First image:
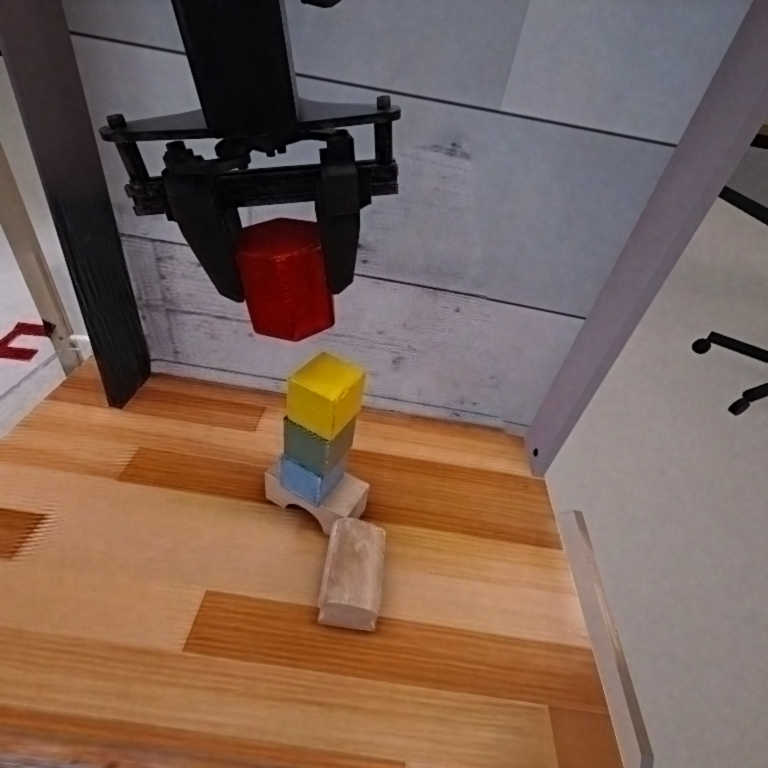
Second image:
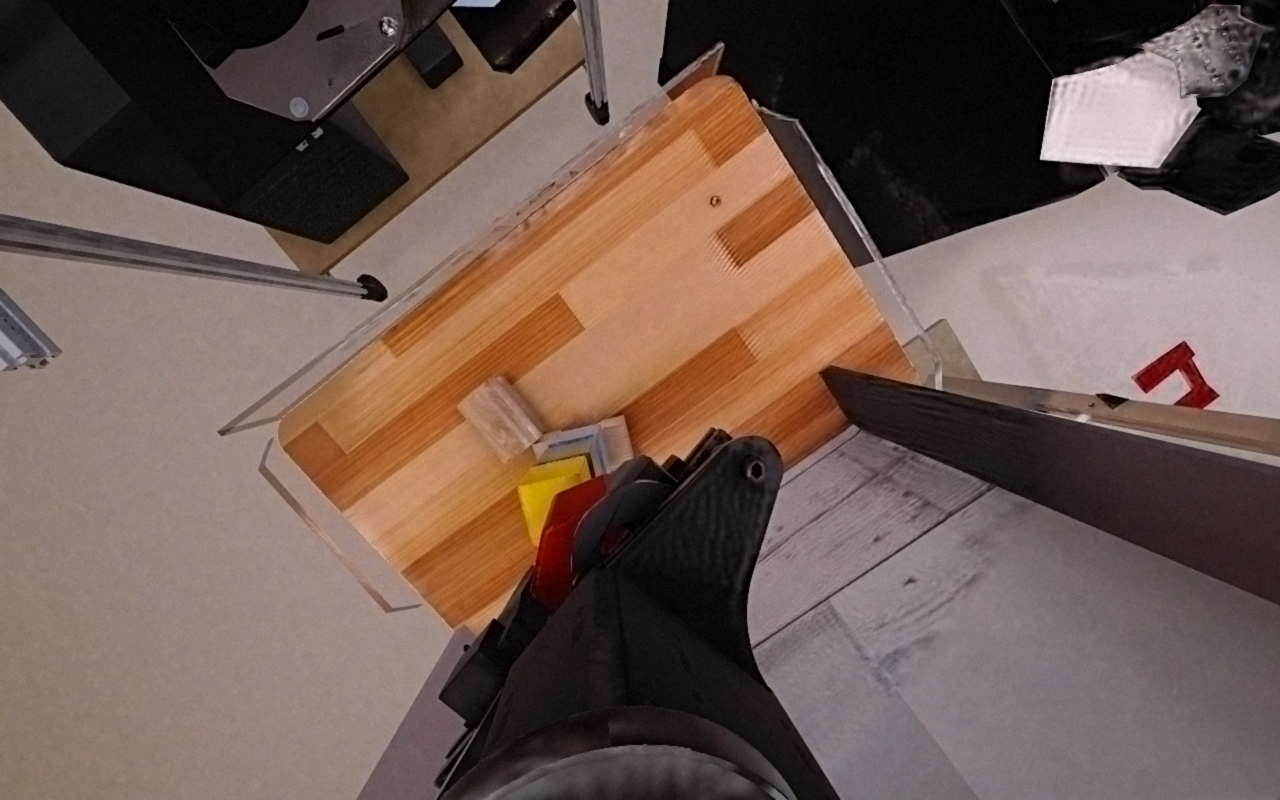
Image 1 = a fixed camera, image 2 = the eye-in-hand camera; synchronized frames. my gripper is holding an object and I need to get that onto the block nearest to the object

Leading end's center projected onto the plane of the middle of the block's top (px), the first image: (294, 356)
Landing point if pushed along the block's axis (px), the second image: (602, 502)

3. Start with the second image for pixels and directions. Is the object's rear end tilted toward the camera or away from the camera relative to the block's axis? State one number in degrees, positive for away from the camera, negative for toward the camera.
-9.6

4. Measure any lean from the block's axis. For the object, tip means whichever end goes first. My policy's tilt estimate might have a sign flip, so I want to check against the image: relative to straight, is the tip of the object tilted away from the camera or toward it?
The tip is tilted away from the camera.
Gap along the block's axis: 23.8 mm

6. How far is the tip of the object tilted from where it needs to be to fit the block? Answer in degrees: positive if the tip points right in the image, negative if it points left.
-3.3°

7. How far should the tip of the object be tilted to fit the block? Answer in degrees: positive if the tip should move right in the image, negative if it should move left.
+3.3°
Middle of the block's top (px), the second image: (555, 511)
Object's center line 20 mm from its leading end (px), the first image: (288, 279)
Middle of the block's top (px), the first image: (328, 373)
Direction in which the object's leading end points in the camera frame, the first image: [0.03, 0.74, 0.68]
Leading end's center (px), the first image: (295, 317)
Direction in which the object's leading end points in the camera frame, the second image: [-0.13, -0.01, 0.99]
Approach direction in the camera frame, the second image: [-0.02, -0.16, 0.99]

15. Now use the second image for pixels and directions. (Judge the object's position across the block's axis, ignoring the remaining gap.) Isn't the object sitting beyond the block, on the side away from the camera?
No

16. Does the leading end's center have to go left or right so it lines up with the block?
Left

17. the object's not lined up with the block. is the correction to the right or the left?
to the left
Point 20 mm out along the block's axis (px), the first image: (330, 341)
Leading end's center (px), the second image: (598, 527)
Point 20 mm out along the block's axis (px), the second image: (546, 533)
